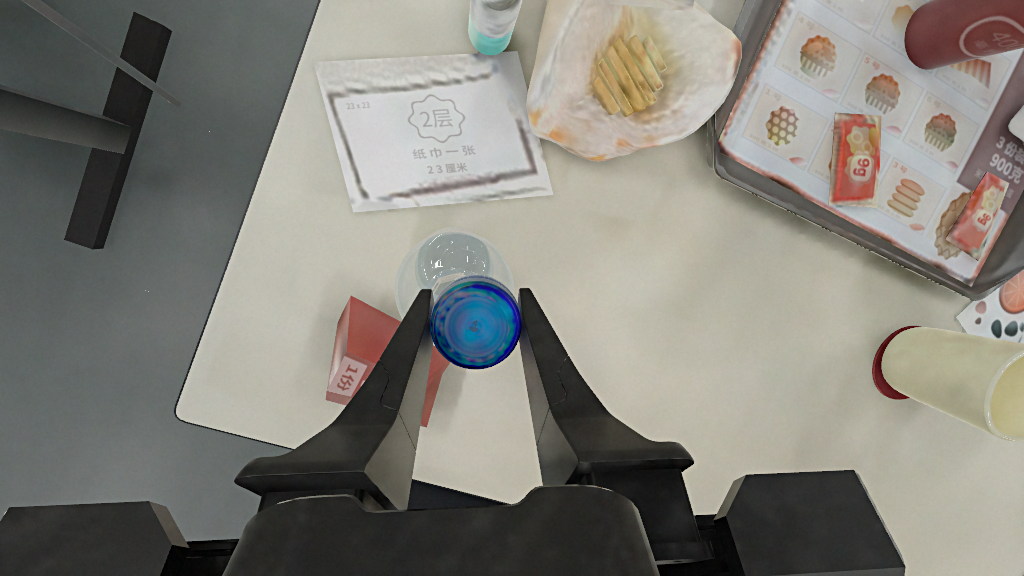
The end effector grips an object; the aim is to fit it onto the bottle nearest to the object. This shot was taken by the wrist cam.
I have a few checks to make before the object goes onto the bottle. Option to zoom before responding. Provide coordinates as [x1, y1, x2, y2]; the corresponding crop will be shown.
[400, 240, 570, 410]
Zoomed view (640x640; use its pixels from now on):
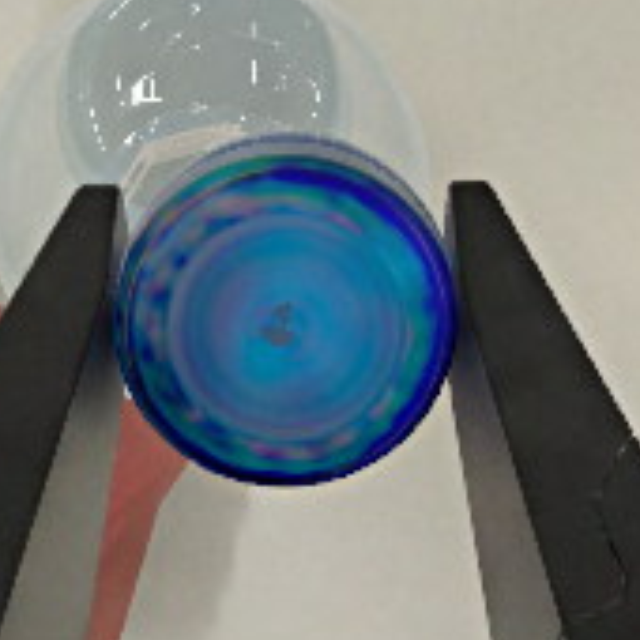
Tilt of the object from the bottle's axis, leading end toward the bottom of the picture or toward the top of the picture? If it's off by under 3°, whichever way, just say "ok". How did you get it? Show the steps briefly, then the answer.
Leading end at (287, 288)
10 mm back along its center line: (287, 313)
If it were straight, that would be at (294, 313)
The difference has a component of 0.1 px toward the bottom of the picture
At about 10.28 px/mm, that's 0.1 / 10.28 = 0.0 mm
Its tail end leans asin(0.0 / 10) = 0° that way
Final answer: ok
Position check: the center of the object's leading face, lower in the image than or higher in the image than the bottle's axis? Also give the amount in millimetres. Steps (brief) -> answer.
Leading end at (287, 288), bottle at (213, 243)
Gap along the axis ≈ 37.4 mm
Pushed straight on, it lands at (270, 217)
Its miss has a component of 24.0 px toward the top of the picture
Scale that way ≈ 7.87 px/mm
Offset = 24.0 / 7.87 = 3.0 mm
Final answer: higher, 3.0 mm
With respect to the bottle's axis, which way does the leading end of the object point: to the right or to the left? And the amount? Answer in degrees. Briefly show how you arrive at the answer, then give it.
Leading end at (287, 288)
10 mm back along its center line: (287, 313)
If it were straight, that would be at (294, 313)
The difference has a component of 6.8 px to the left
At about 10.61 px/mm, that's 6.8 / 10.61 = 0.6 mm
Its tail end leans asin(0.6 / 10) = 3° that way, so its leading end points to the right
Final answer: right, 3°
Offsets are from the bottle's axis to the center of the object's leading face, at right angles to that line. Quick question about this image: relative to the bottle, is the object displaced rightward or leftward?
It's displaced rightward.
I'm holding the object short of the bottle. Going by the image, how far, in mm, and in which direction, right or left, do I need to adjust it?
7.1 mm, left
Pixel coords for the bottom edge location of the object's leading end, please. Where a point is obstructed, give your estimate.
(290, 441)
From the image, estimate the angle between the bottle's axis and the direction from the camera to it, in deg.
12°
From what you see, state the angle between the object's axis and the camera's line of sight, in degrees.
14°
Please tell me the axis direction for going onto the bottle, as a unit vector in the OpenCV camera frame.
[-0.14, -0.17, 0.98]
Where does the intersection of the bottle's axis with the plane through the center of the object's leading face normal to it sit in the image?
(217, 320)
